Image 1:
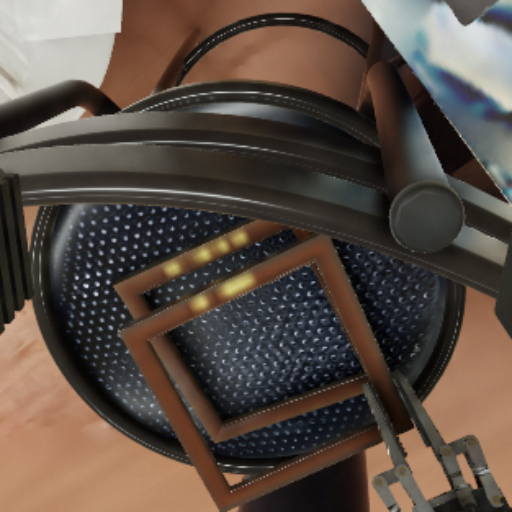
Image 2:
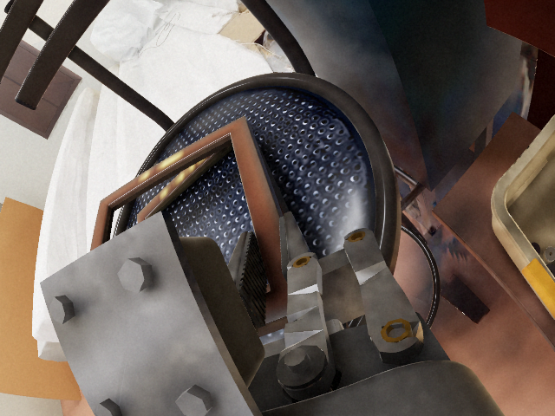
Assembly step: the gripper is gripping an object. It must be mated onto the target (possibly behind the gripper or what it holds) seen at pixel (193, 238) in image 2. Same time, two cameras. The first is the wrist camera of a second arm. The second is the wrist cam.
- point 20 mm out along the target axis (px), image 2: [176, 232]

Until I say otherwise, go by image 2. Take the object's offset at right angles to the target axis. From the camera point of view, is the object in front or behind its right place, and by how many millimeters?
In front, 21 mm
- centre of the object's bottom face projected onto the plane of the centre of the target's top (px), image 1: [272, 352]
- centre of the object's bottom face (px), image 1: [269, 374]
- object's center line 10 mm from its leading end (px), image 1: [270, 379]

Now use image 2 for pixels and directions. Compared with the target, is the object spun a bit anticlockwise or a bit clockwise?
clockwise
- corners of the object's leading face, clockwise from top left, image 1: [120, 326], [324, 227], [410, 420], [220, 505]

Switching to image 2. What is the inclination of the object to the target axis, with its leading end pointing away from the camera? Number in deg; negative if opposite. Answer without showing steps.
+6

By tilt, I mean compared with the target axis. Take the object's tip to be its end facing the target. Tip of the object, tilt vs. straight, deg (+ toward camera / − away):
-6°

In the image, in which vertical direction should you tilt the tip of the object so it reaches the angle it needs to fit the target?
Up
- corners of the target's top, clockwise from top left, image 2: [136, 214], [241, 117], [315, 284], [152, 365]
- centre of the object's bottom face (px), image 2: [170, 244]
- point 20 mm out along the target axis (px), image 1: [250, 347]
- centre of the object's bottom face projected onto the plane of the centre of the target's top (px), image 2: [203, 255]
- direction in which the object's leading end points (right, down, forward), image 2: [0.36, 0.56, 0.75]
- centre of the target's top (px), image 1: [253, 335]

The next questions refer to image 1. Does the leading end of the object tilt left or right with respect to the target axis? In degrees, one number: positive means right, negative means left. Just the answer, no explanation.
-8

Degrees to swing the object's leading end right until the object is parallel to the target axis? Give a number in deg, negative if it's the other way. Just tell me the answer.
+8
